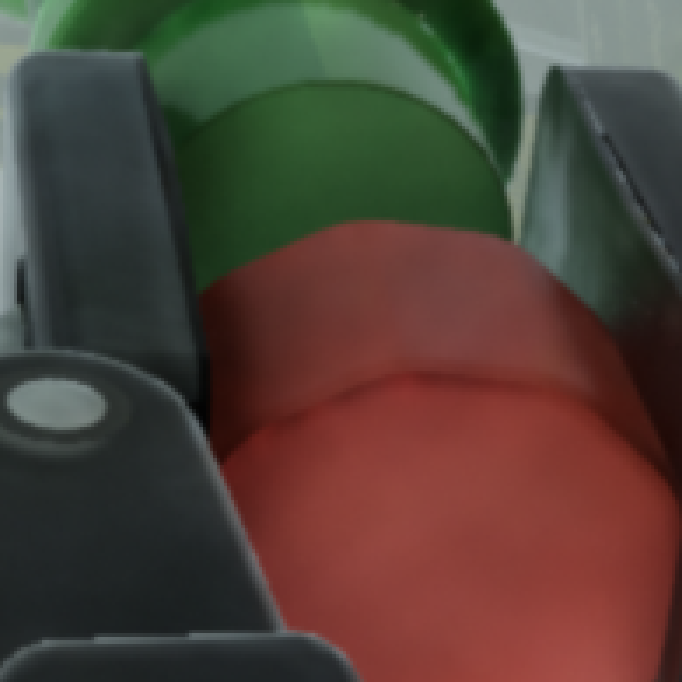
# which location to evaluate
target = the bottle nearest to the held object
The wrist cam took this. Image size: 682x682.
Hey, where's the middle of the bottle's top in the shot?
[319, 259]
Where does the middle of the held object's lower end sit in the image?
[377, 435]
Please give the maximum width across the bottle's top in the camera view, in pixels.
394 px
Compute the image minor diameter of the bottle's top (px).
339 px
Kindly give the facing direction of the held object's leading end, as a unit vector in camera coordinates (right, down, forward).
[-0.01, -0.40, 0.92]
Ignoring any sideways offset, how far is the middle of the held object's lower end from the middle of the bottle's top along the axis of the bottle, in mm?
14 mm
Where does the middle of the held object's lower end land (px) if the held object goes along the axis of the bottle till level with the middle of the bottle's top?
[330, 292]
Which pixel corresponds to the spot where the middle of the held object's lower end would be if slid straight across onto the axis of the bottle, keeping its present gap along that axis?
[366, 400]
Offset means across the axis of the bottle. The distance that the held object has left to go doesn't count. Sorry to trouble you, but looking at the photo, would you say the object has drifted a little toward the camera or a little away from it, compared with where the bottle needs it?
away
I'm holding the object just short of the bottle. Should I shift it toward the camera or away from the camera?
I should shift it toward the camera.
